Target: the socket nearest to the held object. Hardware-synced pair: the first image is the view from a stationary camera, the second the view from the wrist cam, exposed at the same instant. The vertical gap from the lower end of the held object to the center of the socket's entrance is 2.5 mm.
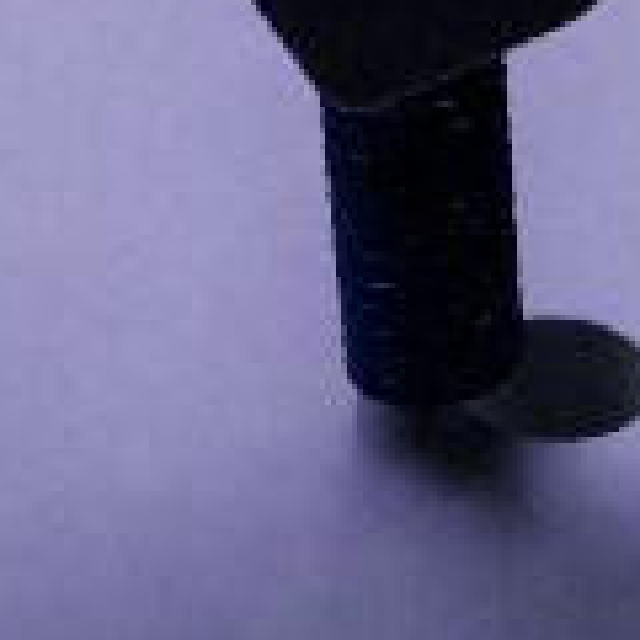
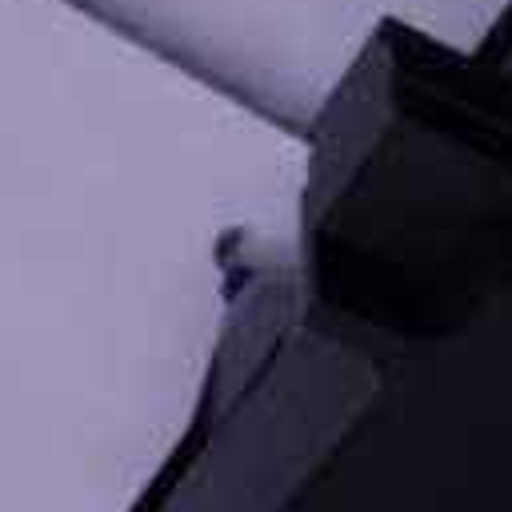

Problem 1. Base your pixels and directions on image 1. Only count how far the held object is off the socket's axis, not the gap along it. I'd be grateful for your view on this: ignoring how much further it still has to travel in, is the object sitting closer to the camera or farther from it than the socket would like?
closer
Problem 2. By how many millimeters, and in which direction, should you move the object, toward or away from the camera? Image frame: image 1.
2.2 mm away from the camera
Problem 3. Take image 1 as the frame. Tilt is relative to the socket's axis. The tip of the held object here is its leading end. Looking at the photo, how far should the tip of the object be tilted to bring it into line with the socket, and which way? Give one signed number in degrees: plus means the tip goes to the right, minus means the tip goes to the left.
-4°
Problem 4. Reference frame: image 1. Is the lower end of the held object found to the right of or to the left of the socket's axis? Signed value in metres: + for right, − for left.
-0.0054
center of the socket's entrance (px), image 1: (555, 376)
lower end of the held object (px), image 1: (434, 357)
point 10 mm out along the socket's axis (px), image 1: (562, 189)
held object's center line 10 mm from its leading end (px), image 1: (419, 167)
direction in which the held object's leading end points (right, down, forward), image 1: [0.06, 0.85, 0.52]
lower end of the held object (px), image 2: (242, 286)
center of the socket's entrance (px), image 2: (238, 251)
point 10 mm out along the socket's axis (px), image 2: (254, 265)
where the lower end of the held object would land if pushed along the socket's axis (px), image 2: (238, 283)
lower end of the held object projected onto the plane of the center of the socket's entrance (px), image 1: (433, 402)
